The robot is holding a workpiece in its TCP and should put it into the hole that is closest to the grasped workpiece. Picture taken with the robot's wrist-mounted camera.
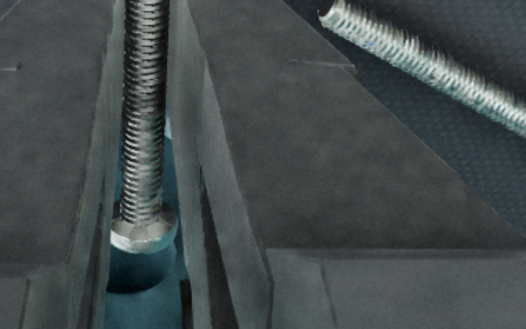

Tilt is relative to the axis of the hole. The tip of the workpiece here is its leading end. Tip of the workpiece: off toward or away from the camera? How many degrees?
Toward, 13°
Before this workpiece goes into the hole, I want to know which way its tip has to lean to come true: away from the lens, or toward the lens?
Away from the lens
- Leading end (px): (139, 239)
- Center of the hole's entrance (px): (123, 252)
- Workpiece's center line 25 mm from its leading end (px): (147, 16)
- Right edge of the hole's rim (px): (176, 253)
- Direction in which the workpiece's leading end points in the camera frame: [-0.05, 0.78, 0.63]
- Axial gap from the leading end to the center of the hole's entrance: 2.4 mm
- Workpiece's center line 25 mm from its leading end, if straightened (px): (145, 59)
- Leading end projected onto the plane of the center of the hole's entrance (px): (139, 255)
